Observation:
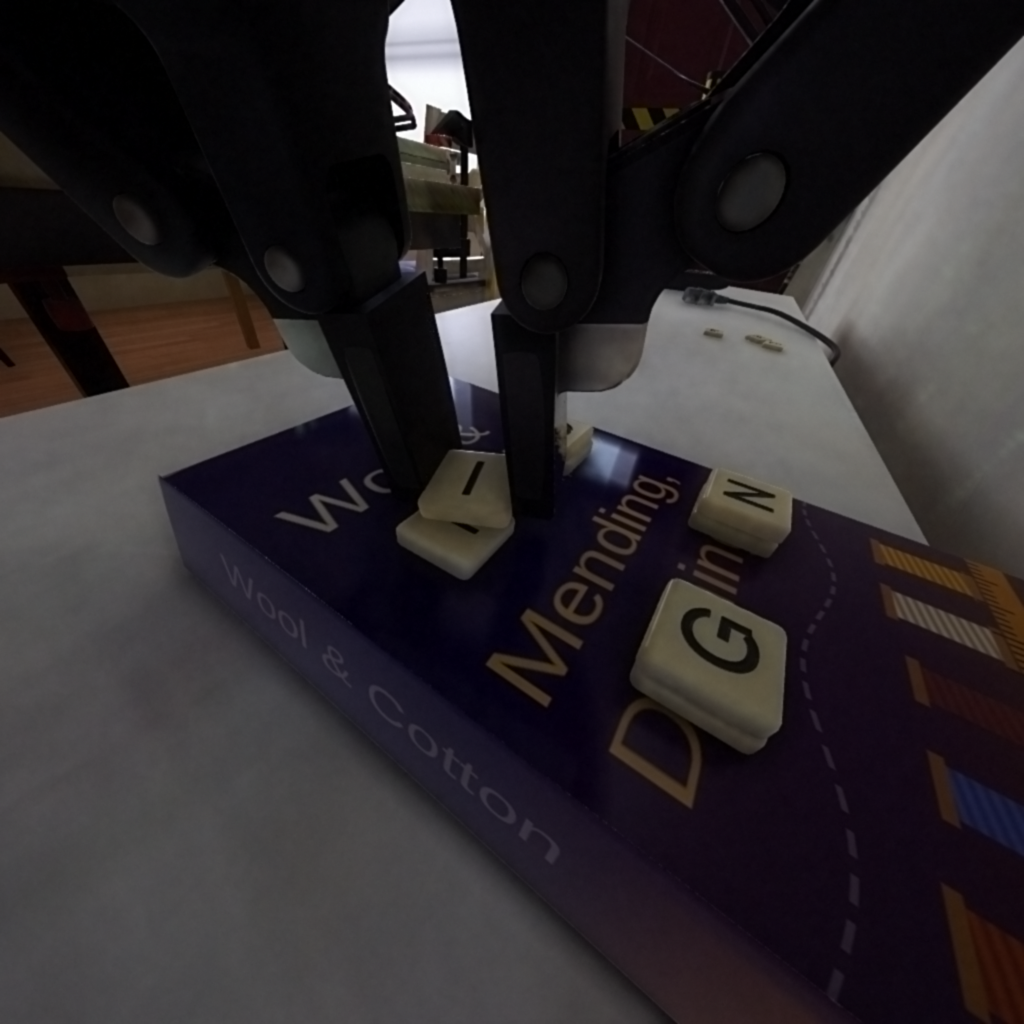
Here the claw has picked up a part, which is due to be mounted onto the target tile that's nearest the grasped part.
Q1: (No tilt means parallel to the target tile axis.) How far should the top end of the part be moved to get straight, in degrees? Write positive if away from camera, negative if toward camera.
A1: +5°

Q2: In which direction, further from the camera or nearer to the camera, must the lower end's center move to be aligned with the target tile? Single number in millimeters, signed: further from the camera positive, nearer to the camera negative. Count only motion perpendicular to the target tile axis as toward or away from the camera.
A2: -5.3

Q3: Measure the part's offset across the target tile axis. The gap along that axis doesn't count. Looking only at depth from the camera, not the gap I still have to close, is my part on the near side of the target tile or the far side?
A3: It's on the far side.

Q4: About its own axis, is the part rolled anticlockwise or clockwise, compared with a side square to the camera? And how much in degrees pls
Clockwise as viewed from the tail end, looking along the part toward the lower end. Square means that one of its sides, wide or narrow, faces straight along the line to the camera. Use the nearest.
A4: 24° clockwise

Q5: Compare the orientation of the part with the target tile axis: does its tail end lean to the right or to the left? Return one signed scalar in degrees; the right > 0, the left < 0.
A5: -9

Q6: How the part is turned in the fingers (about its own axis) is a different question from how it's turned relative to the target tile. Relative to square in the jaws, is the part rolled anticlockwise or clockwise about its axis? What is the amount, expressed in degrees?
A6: 1° anticlockwise

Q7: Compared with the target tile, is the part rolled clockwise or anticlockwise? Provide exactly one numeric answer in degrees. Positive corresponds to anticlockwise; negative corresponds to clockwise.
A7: +18

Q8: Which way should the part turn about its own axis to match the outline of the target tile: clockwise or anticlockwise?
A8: clockwise

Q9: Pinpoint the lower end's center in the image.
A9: (476, 492)

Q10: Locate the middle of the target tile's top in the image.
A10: (457, 521)

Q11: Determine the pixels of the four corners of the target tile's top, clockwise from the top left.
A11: (391, 527), (450, 484), (518, 516), (466, 569)

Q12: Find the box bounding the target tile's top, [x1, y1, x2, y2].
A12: [391, 484, 518, 569]

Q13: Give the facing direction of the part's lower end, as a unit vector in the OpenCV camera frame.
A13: [0.06, 0.70, 0.71]

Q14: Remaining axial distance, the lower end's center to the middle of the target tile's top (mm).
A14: 4.0 mm

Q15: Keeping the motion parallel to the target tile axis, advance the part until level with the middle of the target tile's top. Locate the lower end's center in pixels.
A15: (475, 506)
